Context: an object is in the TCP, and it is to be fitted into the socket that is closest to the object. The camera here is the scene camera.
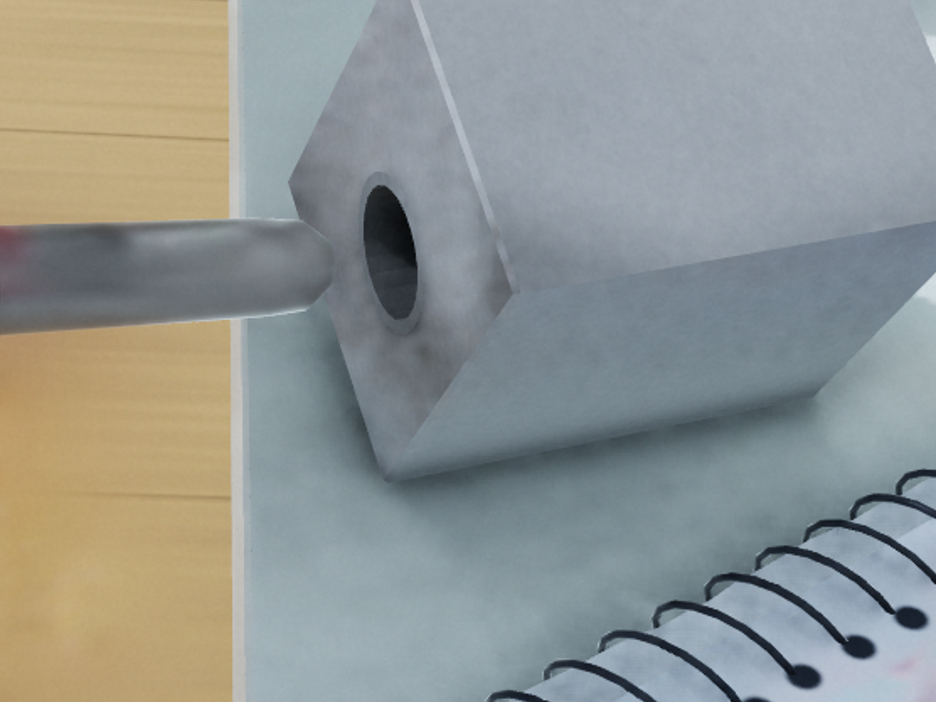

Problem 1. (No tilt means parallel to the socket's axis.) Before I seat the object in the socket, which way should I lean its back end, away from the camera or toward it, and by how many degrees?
Away from the camera, by 5 degrees.
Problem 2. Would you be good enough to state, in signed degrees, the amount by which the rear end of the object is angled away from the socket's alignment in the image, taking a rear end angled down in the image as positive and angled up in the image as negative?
-6°
